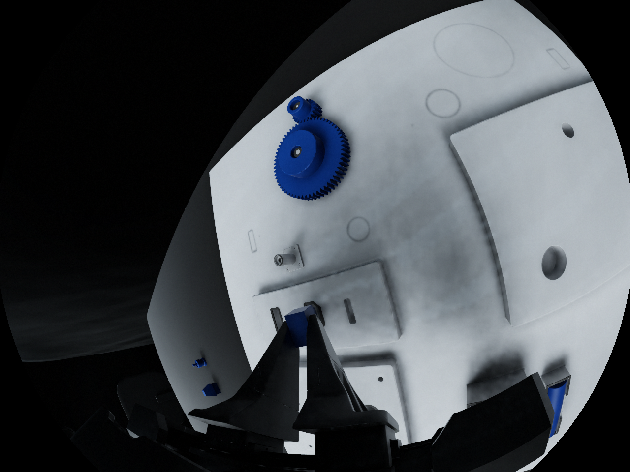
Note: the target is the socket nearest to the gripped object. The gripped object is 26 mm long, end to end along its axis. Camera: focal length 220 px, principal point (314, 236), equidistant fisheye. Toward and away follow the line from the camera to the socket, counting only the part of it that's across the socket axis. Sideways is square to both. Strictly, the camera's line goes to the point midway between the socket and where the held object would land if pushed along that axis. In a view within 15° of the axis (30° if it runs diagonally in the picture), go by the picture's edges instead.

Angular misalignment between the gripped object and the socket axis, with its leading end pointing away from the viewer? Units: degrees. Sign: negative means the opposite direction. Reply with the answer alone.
18
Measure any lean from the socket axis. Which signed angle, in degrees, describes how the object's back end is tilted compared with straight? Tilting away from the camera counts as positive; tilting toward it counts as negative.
-18°
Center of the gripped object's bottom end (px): (312, 317)
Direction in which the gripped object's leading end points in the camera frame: [0.25, 0.08, 0.96]
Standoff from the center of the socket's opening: 3.2 mm
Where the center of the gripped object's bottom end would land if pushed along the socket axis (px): (314, 316)
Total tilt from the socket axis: 20°
